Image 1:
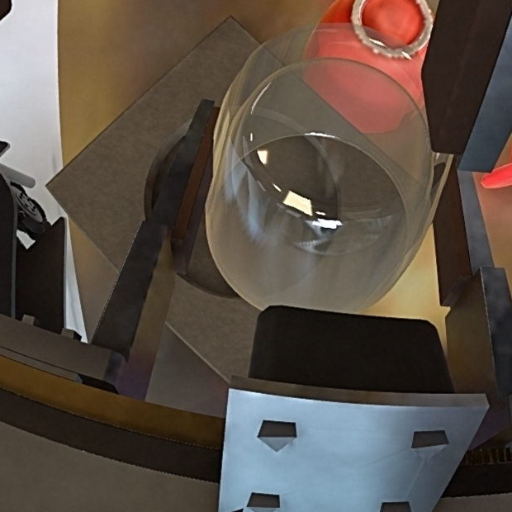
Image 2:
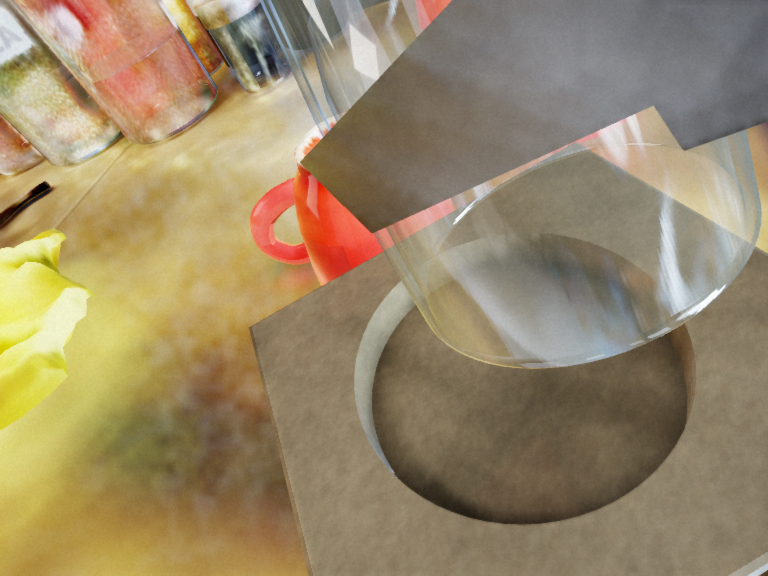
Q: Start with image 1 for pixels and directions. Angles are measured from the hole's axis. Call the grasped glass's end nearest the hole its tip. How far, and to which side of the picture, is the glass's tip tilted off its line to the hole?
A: 3° to the left
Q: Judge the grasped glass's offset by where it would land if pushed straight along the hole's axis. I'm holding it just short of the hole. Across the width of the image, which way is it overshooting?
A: To the right.
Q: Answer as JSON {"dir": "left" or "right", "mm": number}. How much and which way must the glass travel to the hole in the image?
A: {"dir": "left", "mm": 26}
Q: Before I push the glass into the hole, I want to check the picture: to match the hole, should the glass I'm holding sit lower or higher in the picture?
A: higher
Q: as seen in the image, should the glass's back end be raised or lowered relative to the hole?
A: it should be lowered.
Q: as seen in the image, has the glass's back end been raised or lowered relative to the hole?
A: it's been raised.
